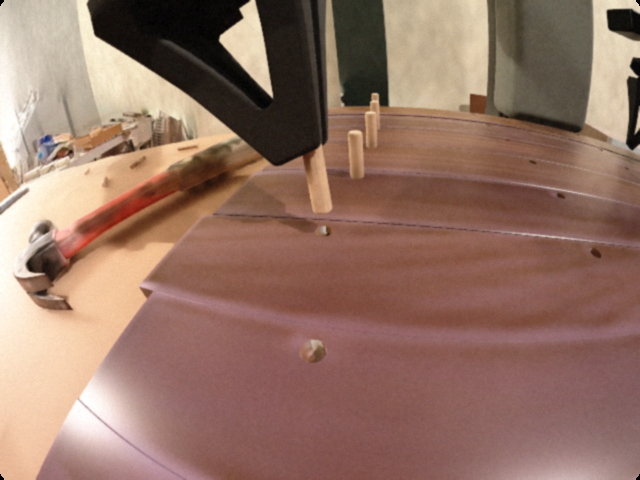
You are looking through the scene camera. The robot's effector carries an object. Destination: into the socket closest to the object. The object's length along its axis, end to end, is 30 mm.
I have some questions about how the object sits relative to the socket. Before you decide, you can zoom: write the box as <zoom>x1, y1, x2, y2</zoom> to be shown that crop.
<zoom>270, 110, 410, 250</zoom>
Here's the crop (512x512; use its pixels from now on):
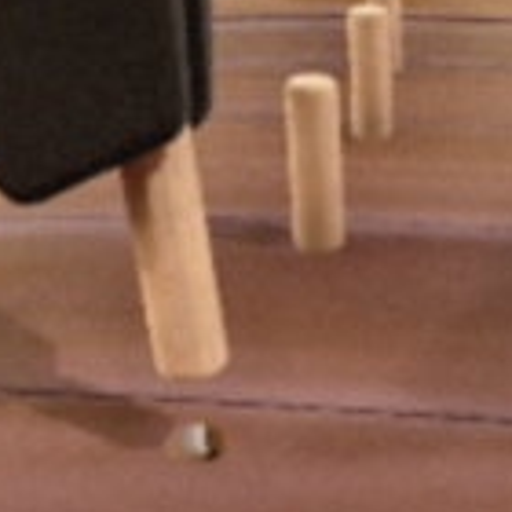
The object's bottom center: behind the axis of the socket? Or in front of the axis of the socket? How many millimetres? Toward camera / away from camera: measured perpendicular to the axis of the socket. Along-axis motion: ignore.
0 mm
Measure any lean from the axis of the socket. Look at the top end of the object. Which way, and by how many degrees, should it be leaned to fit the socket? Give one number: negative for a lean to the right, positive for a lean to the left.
-4°
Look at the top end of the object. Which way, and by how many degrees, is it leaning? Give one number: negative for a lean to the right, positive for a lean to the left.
+4°
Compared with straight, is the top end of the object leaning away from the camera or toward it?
Away
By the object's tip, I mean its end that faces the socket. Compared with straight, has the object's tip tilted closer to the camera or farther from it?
Closer to the camera.
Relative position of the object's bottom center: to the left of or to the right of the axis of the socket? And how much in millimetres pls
0 mm
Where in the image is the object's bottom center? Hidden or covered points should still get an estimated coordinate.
[194, 369]
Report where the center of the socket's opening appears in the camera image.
[196, 443]
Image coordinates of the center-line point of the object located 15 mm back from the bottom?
[160, 181]
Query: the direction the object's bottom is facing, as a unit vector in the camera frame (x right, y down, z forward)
[0.17, 0.89, 0.41]
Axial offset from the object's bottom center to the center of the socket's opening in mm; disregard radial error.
7 mm
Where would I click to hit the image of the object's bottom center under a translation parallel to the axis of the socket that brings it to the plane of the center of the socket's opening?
[202, 446]
